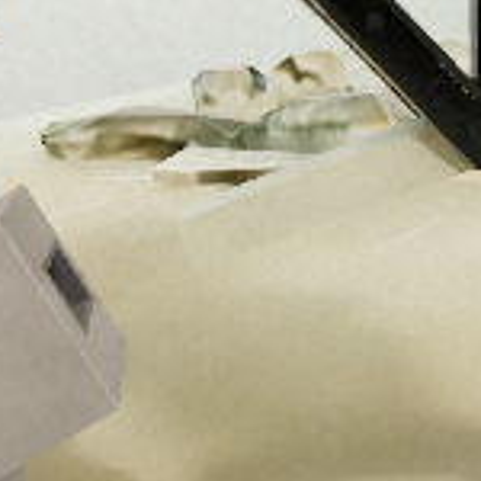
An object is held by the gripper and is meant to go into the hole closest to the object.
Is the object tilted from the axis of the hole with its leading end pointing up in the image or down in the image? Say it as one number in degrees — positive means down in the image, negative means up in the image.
-10
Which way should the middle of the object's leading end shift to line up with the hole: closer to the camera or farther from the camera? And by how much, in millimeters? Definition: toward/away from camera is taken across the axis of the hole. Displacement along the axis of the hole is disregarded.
Hard to tell from this view: somewhere between 6.0 mm closer and 6.0 mm farther. A closer look or another angle would help.
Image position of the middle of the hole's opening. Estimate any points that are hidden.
(69, 284)
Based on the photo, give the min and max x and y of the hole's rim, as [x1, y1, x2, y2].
[47, 246, 90, 326]
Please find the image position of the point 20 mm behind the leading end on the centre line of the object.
(292, 198)
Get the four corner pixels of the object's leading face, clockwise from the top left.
(179, 208), (198, 252), (194, 271), (173, 223)
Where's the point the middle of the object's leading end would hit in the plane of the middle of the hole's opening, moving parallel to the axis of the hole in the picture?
(79, 302)
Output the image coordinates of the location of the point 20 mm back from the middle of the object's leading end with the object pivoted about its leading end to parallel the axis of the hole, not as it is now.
(282, 180)
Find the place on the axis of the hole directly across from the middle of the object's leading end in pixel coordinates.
(175, 220)
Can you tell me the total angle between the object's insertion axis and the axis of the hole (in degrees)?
10
